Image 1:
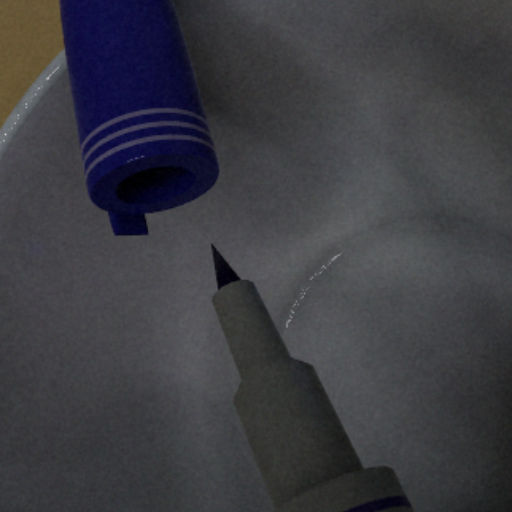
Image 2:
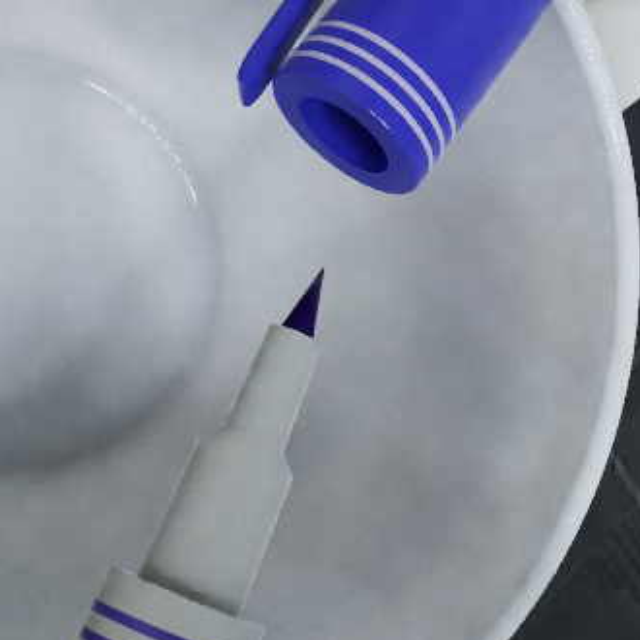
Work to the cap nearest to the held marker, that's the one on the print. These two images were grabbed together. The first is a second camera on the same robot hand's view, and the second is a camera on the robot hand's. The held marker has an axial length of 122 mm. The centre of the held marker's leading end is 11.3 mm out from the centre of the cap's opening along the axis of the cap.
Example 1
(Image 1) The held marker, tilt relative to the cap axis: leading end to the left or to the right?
Left
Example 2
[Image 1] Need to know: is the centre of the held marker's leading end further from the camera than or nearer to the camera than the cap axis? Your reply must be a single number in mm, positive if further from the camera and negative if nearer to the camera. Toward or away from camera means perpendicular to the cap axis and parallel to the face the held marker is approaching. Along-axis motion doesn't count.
-3.8
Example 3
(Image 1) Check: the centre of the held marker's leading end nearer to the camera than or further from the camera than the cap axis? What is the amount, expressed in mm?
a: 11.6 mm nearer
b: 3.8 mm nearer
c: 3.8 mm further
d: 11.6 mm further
b
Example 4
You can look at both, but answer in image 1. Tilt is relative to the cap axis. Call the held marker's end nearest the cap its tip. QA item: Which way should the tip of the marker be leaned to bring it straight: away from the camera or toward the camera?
The tip should be leaned 12° toward the camera.
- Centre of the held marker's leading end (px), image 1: (210, 242)
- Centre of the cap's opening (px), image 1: (155, 185)
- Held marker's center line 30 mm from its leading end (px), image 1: (306, 459)
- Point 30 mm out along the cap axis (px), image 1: (203, 402)
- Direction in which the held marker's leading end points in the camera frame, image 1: [-0.36, -0.76, 0.53]
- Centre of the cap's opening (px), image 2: (343, 135)
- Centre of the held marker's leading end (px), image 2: (325, 264)
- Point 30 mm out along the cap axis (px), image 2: (159, 370)
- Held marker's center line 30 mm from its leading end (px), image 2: (208, 546)
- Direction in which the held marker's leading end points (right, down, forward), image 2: [0.37, -0.91, 0.20]
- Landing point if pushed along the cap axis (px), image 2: (389, 179)
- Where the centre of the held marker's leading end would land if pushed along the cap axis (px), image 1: (192, 164)
